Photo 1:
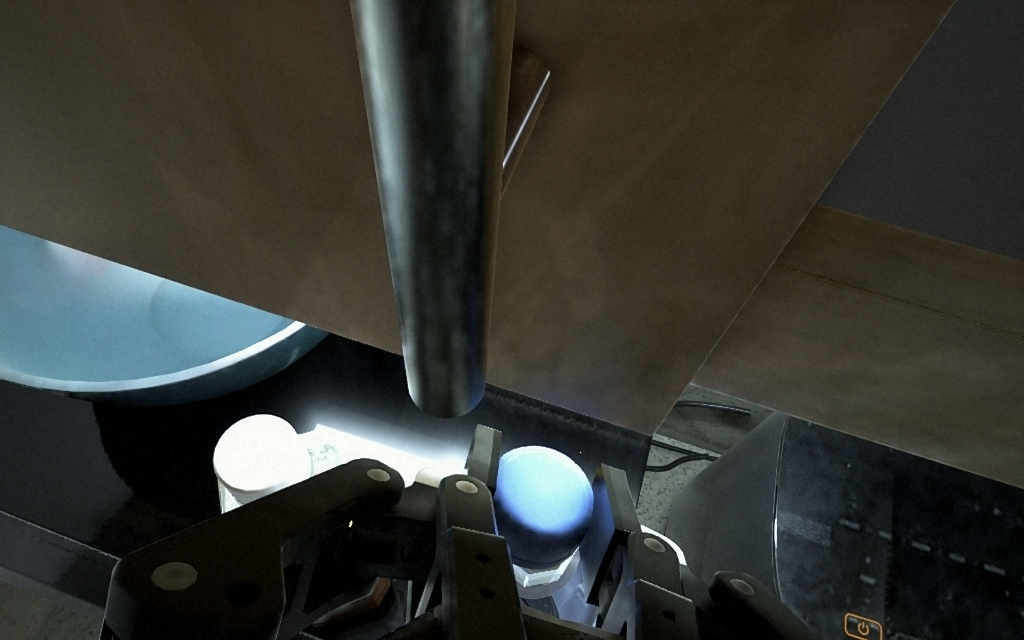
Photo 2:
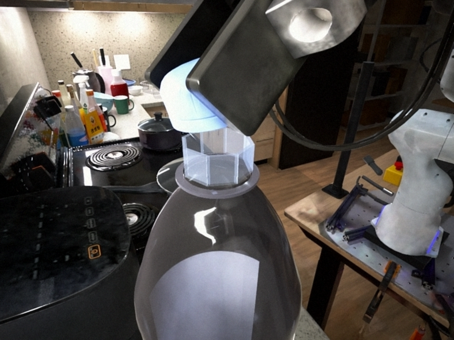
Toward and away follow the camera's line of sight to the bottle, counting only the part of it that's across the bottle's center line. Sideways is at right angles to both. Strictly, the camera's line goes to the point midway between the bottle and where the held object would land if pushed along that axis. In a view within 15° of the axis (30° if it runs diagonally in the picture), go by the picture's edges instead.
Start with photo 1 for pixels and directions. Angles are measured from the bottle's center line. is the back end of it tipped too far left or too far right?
right

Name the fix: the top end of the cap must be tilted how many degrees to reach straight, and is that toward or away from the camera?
15.9 degrees toward the camera

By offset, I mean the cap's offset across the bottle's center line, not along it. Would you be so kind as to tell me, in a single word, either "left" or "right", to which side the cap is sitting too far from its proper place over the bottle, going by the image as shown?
left
